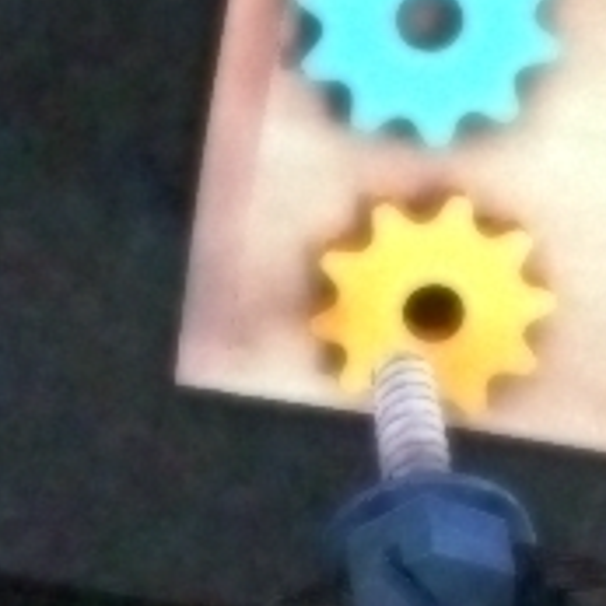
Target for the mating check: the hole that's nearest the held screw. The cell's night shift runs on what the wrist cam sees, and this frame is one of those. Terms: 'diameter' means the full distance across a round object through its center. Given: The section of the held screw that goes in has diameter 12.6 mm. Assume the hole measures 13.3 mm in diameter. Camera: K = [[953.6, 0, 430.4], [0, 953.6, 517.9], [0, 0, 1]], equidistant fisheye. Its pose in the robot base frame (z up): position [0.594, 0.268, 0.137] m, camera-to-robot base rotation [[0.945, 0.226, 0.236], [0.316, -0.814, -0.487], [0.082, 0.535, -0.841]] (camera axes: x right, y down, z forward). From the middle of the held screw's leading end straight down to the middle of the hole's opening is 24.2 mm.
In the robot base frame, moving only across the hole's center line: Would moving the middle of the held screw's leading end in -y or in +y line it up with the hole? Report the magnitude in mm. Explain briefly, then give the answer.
Move right ≈ 9.1 mm, along [0.88, 0.47, 0.00]
Move away from the camera ≈ -1.4 mm, along [0.47, -0.88, 0.00]
y: 9.1 × 0.47 + -1.4 × -0.88 = 5.5 mm
Answer: +y, 5.5 mm
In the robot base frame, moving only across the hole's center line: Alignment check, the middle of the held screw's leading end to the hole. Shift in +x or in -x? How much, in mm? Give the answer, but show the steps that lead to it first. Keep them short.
Move right ≈ 9.1 mm, along [0.88, 0.47, 0.00]
Move away from the camera ≈ -1.4 mm, along [0.47, -0.88, 0.00]
x: 9.1 × 0.88 + -1.4 × 0.47 = 7.4 mm
Answer: +x, 7.4 mm
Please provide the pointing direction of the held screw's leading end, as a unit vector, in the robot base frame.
[-0.10, 0.21, -0.97]
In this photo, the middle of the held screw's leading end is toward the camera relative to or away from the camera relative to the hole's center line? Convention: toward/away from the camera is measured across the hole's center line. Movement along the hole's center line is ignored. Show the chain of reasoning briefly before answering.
Leading end at (399, 372), hole at (433, 314)
Gap along the axis ≈ 24.2 mm
Pushed straight in, it lands at (393, 327)
Its miss has a component of 5.8 px away from the camera
Scale that way ≈ 4.3 px/mm
Offset = 5.8 / 4.3 = 1.3 mm
Answer: Away
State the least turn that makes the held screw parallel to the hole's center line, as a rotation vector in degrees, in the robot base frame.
[-12, -6, 0]
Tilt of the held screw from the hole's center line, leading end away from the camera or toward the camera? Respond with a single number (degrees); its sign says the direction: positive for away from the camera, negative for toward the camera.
-14
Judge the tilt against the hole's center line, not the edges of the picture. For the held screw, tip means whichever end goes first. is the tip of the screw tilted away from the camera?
no
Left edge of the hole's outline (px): (402, 319)
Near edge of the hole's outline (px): (428, 285)
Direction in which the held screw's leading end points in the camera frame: [-0.10, -0.72, 0.69]
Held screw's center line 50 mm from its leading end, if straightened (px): (417, 507)
